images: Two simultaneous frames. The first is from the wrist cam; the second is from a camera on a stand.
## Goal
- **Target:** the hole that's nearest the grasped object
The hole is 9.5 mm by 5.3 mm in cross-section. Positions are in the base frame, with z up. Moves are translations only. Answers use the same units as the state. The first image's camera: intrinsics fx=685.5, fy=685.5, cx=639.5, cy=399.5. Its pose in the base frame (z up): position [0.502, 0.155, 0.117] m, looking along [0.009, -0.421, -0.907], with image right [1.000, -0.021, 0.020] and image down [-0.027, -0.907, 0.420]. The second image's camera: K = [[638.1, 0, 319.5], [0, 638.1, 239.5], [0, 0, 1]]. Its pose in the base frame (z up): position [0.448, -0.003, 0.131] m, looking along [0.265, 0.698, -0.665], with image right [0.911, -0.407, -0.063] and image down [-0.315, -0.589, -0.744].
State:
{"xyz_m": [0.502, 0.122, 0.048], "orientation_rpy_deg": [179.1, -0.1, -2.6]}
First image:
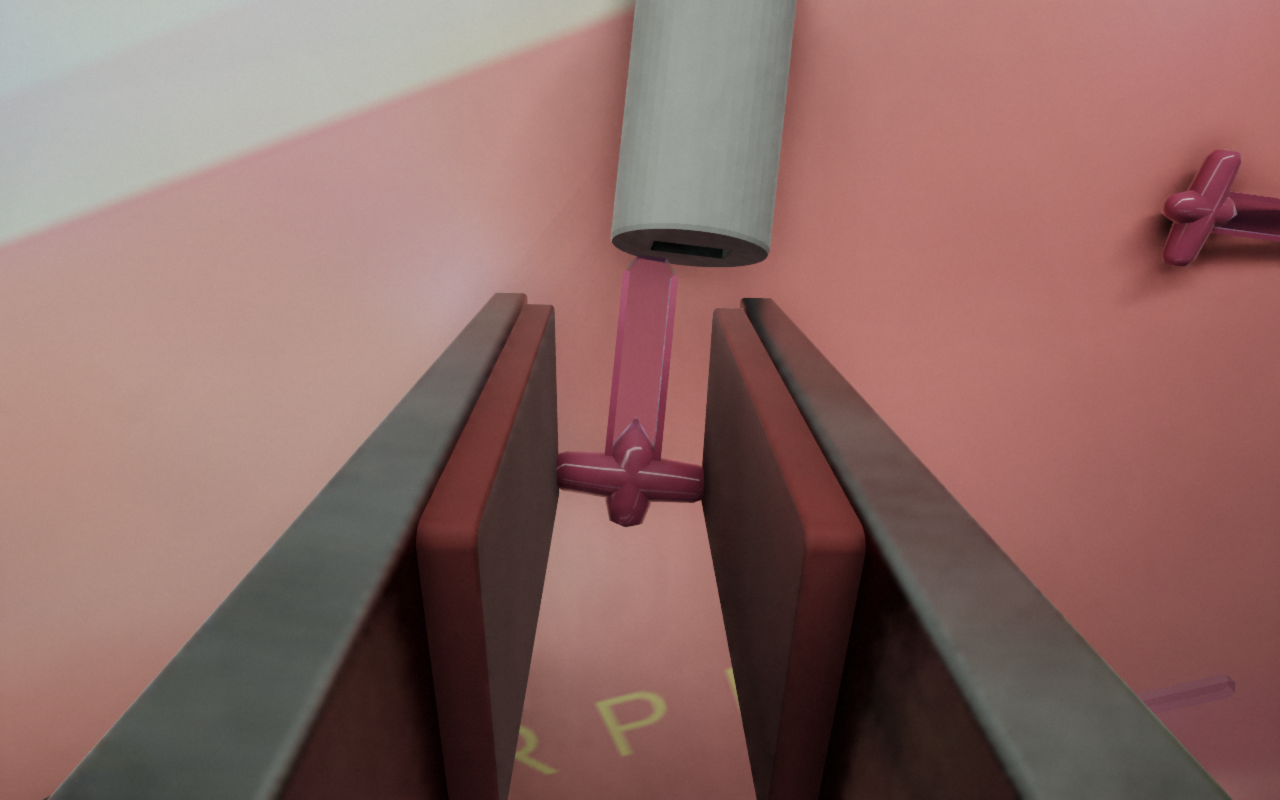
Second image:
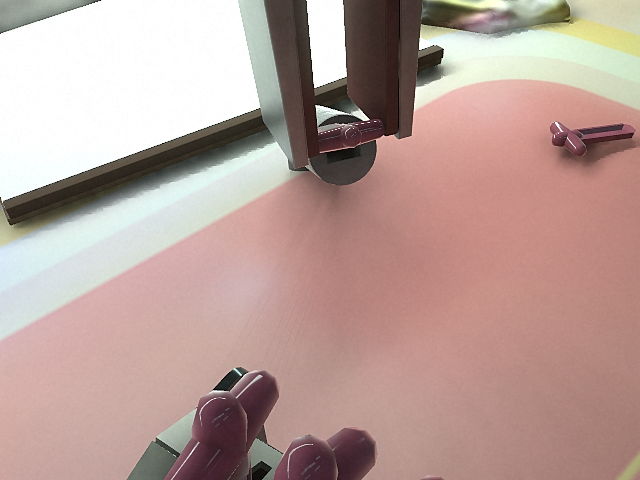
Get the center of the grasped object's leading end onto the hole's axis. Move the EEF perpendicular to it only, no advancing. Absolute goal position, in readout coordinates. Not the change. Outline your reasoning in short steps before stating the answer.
Now at [0.502, 0.122, 0.048]
Move by [0.005, -0.004, -0.007]
x: 0.502 + 0.005 = 0.507
y: 0.122 - 0.004 = 0.118
z: 0.048 - 0.007 = 0.041
Answer: [0.507, 0.118, 0.041]
